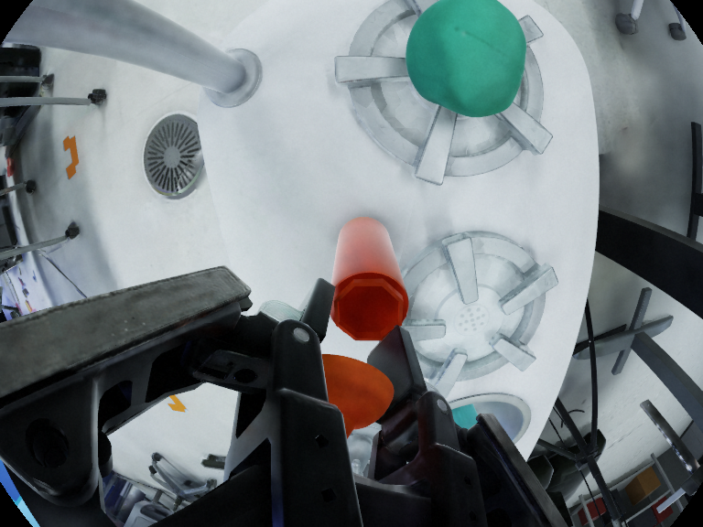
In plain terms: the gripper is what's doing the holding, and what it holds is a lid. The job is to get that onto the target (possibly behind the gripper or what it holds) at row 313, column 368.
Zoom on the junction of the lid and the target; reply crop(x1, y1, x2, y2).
crop(190, 210, 450, 470)
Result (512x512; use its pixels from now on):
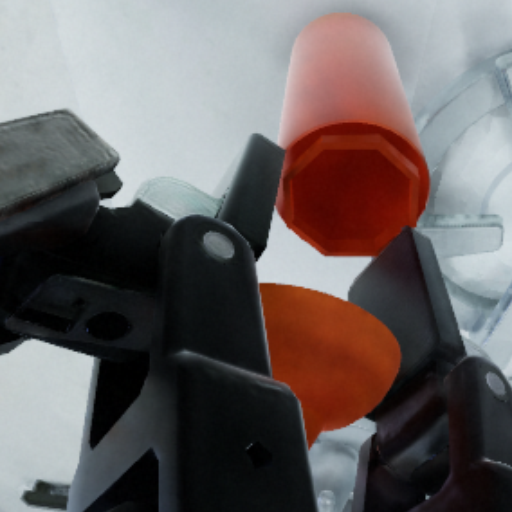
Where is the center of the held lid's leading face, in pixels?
(294, 345)
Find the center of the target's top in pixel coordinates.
(351, 203)
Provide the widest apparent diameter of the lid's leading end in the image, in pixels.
213 px
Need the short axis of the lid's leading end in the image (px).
110 px
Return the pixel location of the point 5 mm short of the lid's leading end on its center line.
(287, 370)
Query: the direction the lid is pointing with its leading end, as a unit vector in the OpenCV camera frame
[0.18, -0.53, 0.83]
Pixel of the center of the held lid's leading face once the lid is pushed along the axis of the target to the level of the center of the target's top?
(310, 235)
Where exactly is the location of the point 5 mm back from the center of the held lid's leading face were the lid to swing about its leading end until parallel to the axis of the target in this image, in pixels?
(291, 367)
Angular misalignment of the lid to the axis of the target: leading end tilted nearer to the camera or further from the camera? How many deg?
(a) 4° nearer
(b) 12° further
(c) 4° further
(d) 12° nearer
d
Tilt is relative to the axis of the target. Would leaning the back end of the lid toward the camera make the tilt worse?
No
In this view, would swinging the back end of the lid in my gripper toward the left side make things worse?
Yes
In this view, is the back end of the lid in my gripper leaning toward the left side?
Yes
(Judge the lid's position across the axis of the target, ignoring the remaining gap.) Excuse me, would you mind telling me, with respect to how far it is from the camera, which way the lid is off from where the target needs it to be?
Too far from the camera
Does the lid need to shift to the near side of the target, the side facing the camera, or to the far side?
near
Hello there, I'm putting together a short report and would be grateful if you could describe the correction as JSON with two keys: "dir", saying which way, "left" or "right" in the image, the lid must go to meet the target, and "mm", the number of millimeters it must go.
{"dir": "right", "mm": 7.8}
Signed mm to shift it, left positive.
-7.8 mm
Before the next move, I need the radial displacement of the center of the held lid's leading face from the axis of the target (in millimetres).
11.8 mm
